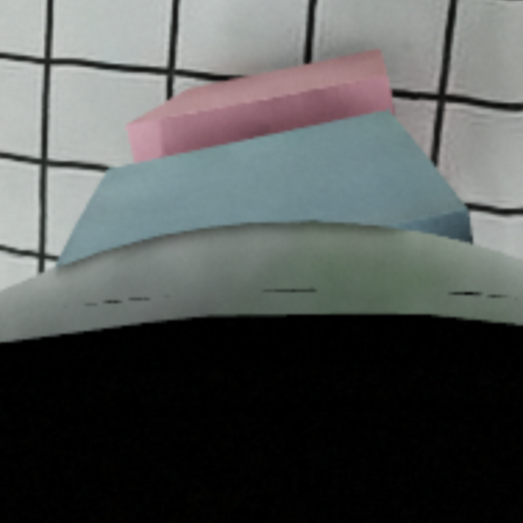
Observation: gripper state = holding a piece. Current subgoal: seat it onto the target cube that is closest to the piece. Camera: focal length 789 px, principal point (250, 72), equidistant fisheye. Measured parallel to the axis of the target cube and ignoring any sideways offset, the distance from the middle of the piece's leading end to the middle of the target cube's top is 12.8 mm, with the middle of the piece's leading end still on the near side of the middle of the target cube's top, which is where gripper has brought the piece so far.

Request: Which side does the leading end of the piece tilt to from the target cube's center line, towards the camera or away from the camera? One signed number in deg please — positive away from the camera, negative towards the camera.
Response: -0.3

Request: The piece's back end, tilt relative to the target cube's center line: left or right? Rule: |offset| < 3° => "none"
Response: Right

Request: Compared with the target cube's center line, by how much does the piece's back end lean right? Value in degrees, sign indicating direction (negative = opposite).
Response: 9.4

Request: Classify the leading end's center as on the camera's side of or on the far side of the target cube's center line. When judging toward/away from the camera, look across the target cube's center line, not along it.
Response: Far side

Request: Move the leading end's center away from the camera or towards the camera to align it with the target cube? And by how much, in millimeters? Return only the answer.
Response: Towards, 7 mm
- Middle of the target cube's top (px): (279, 227)
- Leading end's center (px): (275, 270)
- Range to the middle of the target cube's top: 21.2 cm
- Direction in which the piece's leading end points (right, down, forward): [-0.01, -0.18, 0.98]
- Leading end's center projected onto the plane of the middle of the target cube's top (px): (281, 253)
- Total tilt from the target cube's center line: 9.4°
